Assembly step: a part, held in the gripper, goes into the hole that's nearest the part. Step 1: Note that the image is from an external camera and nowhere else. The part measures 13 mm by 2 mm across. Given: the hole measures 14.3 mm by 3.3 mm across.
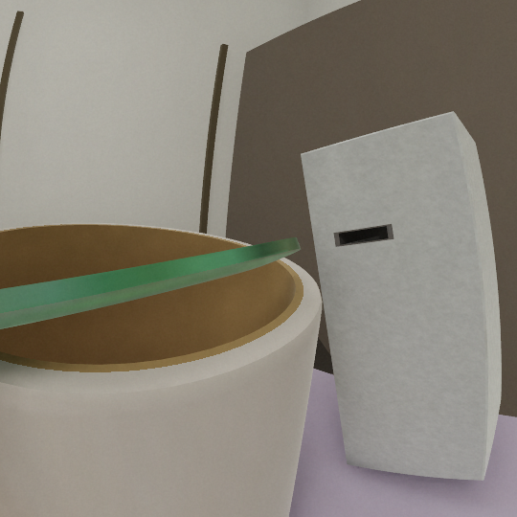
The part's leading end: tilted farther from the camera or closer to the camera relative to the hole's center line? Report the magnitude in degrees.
0°
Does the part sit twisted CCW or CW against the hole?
It sits twisted 14° CCW.
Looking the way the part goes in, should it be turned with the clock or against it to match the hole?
With it
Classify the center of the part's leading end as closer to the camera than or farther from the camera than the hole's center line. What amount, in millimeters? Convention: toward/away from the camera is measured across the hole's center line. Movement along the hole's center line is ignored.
0 mm
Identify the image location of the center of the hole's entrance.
(362, 235)
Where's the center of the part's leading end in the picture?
(283, 251)
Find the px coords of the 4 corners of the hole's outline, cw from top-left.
(338, 233), (386, 226), (388, 238), (340, 245)
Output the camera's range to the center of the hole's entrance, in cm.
9.4 cm
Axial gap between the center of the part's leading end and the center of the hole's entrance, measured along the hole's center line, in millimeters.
34 mm
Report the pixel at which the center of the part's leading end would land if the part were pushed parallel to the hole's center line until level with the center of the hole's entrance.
(361, 235)
